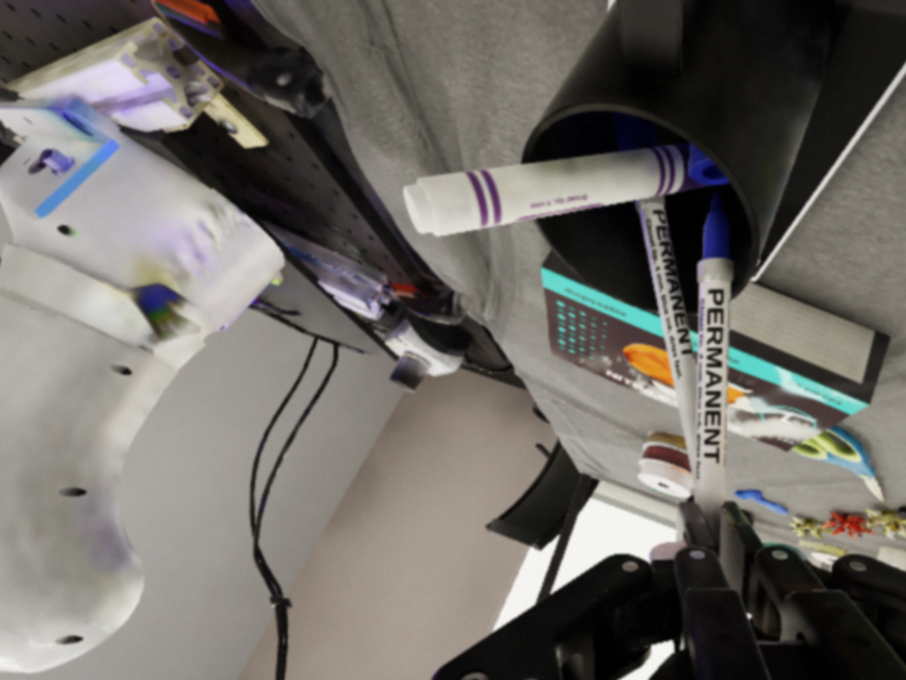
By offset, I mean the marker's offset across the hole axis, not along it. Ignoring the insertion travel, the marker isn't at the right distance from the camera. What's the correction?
Move it farther from the camera.
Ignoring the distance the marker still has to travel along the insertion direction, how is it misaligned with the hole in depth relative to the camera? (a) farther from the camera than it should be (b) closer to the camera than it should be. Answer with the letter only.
b
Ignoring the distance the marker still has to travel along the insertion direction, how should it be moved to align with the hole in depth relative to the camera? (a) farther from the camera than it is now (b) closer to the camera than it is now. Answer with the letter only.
a
